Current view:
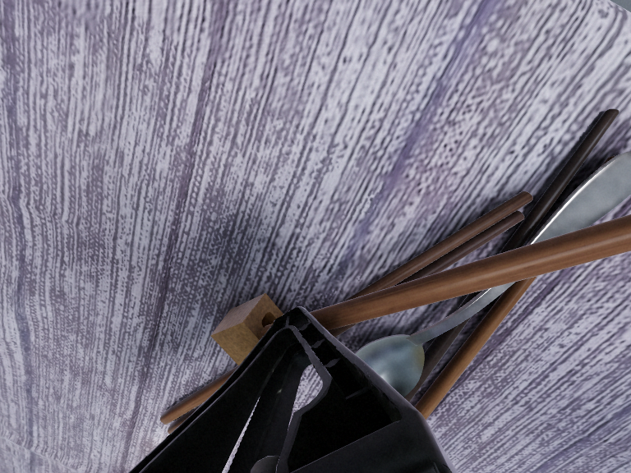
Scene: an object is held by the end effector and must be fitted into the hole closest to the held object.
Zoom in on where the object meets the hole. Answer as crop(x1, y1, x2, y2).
crop(210, 290, 310, 390)
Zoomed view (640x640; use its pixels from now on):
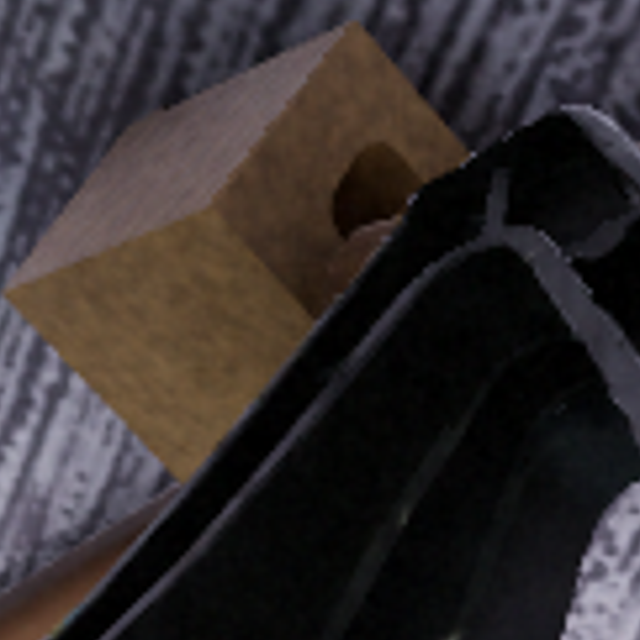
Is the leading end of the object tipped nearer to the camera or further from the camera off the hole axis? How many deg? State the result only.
7° nearer
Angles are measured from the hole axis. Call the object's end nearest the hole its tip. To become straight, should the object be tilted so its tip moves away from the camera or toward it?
It should be tilted so its tip moves away from the camera.
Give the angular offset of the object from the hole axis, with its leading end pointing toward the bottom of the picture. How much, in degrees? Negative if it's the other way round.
-2
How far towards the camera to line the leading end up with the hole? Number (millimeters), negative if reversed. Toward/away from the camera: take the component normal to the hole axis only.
-7.1
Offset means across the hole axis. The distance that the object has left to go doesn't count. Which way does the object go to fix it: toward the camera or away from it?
Away from the camera, 7.1 mm.
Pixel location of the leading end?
(359, 294)
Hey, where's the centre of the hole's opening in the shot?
(384, 209)
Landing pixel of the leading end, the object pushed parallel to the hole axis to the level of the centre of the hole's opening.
(327, 304)
